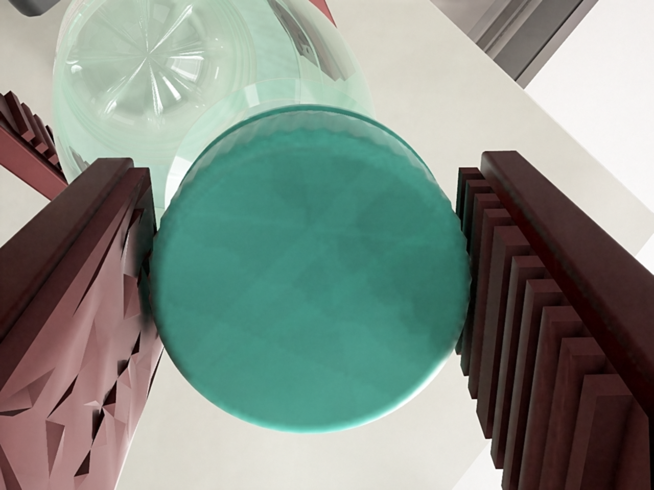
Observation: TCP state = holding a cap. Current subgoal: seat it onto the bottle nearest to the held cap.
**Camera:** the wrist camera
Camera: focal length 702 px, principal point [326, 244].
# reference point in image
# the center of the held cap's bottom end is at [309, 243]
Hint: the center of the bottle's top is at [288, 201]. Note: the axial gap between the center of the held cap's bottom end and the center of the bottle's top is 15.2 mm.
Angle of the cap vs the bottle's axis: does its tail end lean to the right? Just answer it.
no

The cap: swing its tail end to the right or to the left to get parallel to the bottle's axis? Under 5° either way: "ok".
right

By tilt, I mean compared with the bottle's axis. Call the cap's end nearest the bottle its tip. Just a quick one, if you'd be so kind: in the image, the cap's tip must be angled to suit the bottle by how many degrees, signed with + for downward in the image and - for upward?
-4.1°

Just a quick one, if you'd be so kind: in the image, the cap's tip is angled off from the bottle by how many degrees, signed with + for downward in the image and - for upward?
+4.1°
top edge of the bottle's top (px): [285, 79]
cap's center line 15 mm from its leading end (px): [311, 288]
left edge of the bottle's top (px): [165, 214]
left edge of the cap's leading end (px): [170, 248]
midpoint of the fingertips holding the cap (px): [310, 248]
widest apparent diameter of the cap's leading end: 276 px
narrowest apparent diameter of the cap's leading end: 262 px
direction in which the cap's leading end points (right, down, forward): [-0.03, -0.30, 0.95]
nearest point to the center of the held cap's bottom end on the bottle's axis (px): [322, 238]
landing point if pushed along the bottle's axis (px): [276, 205]
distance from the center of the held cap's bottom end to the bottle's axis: 0.0017 m
